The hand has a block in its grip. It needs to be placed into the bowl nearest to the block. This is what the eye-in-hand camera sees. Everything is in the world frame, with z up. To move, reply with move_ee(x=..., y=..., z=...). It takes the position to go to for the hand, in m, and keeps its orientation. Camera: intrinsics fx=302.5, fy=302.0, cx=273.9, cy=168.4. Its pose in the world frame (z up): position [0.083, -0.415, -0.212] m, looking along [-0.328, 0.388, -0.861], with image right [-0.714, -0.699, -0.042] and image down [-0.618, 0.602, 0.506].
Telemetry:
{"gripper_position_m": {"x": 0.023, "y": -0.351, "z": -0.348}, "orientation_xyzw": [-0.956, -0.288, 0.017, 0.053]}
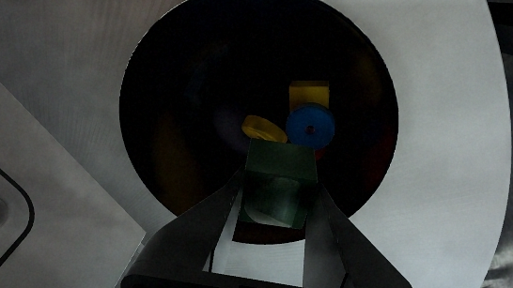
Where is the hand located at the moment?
{"x": 0.023, "y": -0.351, "z": -0.348}
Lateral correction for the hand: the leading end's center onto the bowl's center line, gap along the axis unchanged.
move_ee(x=0.039, y=-0.349, z=-0.348)
